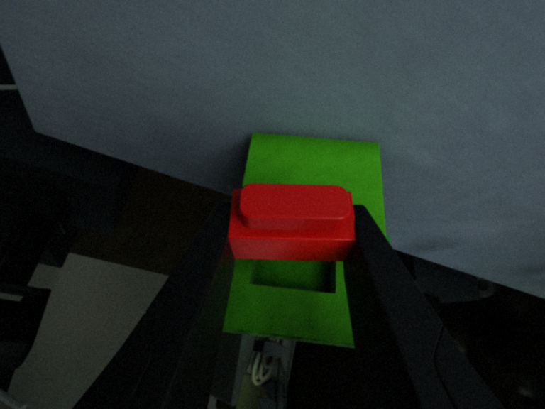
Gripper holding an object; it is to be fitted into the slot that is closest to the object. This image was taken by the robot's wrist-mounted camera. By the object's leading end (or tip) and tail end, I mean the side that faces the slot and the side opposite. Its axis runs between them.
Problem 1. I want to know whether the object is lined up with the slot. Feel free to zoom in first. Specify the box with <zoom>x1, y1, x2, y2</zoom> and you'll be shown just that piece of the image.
<zoom>240, 150, 400, 310</zoom>
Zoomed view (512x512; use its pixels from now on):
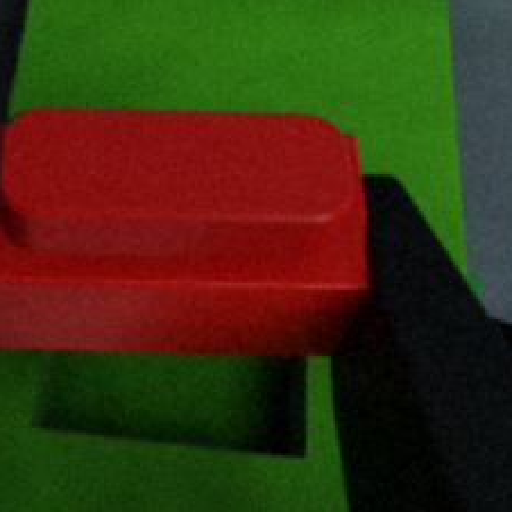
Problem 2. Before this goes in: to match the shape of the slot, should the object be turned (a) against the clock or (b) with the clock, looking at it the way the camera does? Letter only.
b
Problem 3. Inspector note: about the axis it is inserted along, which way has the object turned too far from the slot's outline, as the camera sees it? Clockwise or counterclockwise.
counterclockwise
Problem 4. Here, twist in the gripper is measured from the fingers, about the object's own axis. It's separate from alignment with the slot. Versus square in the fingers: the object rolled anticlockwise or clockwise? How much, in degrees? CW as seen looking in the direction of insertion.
Anticlockwise, 1 deg
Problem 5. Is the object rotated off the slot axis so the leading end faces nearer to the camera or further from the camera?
Nearer
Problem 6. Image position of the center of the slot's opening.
(172, 378)
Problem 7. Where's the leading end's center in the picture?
(155, 280)
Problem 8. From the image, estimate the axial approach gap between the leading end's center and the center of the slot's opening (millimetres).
33.6 mm
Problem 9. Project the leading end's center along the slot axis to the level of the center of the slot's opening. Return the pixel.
(144, 373)
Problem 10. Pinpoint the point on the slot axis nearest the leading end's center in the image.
(192, 286)
